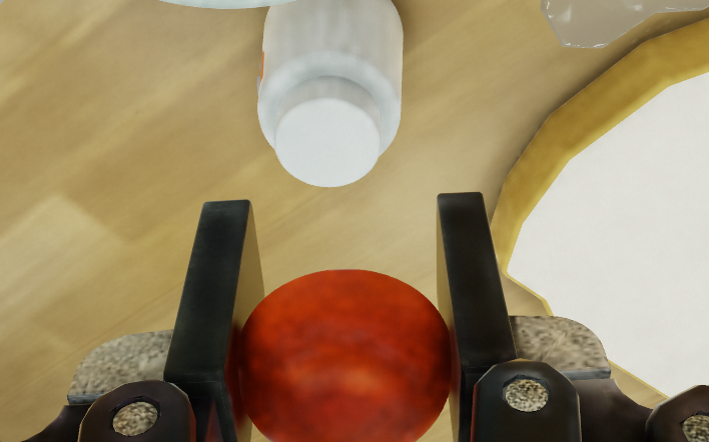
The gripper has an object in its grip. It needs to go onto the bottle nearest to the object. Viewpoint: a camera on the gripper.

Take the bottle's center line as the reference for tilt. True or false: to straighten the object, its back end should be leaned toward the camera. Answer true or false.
false
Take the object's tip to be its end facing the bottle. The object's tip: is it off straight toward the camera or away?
Away, by 6°.
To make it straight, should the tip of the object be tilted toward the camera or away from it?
The tip should be tilted 6° toward the camera.
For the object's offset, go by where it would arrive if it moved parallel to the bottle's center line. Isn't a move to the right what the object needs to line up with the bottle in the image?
No
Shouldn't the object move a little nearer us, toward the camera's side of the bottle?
No
